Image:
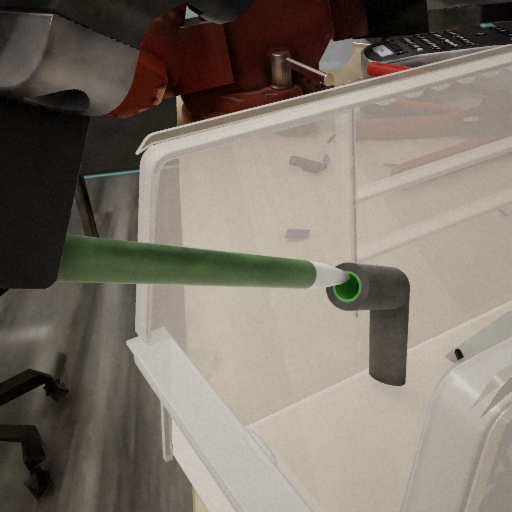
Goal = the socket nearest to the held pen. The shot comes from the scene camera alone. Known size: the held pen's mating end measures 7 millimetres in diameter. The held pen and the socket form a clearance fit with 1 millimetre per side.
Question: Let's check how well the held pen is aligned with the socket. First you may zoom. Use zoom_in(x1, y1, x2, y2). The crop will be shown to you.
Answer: zoom_in(290, 240, 390, 340)
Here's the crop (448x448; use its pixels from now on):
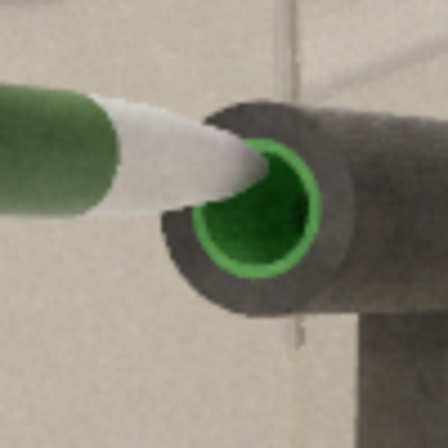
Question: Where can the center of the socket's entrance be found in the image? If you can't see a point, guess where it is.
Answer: [255, 208]
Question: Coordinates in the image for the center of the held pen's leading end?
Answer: [262, 168]
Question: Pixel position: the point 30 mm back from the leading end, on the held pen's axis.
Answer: [76, 155]
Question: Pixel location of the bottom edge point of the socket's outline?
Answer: [252, 266]
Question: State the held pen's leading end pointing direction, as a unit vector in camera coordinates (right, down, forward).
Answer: [0.54, 0.06, 0.84]
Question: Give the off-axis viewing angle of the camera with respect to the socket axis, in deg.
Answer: 25°
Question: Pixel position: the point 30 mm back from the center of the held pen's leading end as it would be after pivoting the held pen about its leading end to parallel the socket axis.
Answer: [73, 156]
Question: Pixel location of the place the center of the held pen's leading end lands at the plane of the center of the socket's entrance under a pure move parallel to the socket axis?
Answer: [276, 168]
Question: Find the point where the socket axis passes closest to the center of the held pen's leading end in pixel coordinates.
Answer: [240, 207]
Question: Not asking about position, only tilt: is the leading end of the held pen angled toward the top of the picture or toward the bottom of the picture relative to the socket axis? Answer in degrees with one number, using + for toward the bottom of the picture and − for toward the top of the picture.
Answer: 0
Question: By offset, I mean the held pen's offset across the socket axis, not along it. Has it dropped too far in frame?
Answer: No
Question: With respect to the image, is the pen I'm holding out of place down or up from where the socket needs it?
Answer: up
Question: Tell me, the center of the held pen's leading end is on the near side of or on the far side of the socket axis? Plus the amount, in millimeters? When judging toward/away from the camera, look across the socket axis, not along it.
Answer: near side, 1.6 mm
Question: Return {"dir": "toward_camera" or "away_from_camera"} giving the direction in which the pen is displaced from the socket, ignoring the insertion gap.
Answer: {"dir": "toward_camera"}
